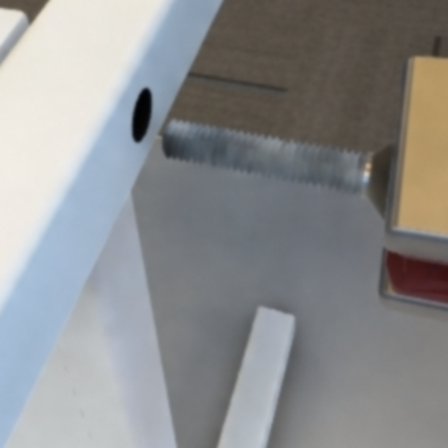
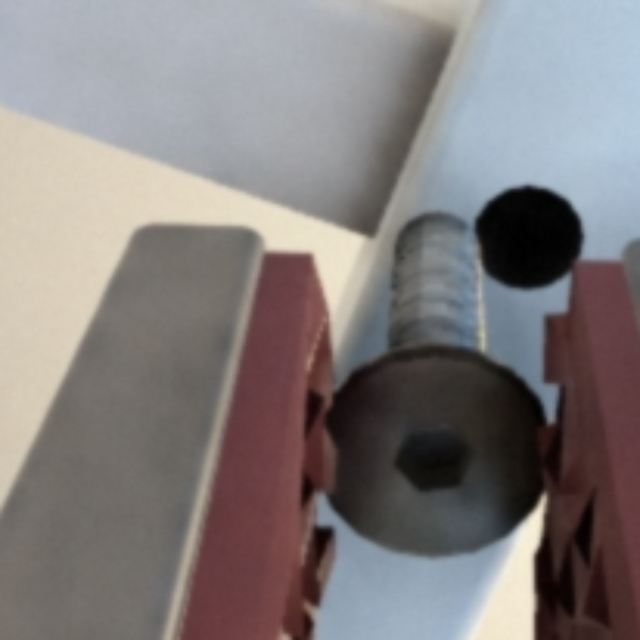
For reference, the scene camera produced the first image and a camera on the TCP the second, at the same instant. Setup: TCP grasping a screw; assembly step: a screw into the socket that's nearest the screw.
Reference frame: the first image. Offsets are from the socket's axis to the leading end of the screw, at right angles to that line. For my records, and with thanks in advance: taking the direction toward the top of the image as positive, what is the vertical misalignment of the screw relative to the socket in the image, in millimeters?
-2.1 mm

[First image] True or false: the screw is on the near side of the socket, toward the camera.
False

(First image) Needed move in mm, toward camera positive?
4.7 mm

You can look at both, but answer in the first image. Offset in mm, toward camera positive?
-4.7 mm
